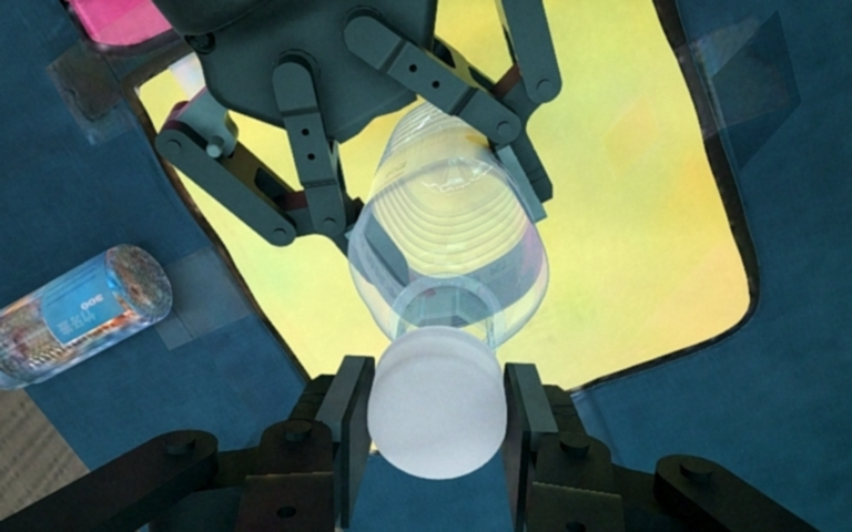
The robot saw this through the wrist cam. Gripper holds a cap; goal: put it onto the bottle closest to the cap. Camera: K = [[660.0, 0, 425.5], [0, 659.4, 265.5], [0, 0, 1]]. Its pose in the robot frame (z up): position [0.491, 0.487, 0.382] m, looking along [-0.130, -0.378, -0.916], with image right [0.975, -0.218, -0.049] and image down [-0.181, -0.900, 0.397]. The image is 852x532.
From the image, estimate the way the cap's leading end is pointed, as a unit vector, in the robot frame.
[-0.02, -0.07, -1.00]

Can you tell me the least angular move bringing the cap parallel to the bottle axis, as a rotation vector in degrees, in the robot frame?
[4, -1, 0]

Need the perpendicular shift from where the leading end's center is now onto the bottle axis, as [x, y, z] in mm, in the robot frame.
[2.6, 3.7, 0.0]

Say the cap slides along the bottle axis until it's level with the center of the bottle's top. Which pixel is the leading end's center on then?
(439, 369)

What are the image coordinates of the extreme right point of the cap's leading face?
(503, 387)

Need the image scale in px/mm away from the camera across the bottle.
3.4

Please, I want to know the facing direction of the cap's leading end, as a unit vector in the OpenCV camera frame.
[0.04, -0.33, 0.94]

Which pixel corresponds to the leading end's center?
(438, 384)

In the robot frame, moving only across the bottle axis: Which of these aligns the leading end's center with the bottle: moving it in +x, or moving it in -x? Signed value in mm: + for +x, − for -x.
2.6

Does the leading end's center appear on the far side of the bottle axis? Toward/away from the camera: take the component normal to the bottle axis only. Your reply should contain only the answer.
yes

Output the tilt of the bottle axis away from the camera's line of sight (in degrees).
31 degrees

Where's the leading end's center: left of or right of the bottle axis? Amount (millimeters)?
left, 1.6 mm

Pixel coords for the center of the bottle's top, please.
(446, 355)

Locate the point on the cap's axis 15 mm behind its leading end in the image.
(436, 417)

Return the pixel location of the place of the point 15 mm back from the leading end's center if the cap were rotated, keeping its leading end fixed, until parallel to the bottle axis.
(436, 421)

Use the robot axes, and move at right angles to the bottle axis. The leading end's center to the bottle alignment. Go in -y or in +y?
+y

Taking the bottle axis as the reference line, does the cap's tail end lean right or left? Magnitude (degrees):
0 degrees

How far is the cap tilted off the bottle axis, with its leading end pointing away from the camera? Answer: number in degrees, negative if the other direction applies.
4
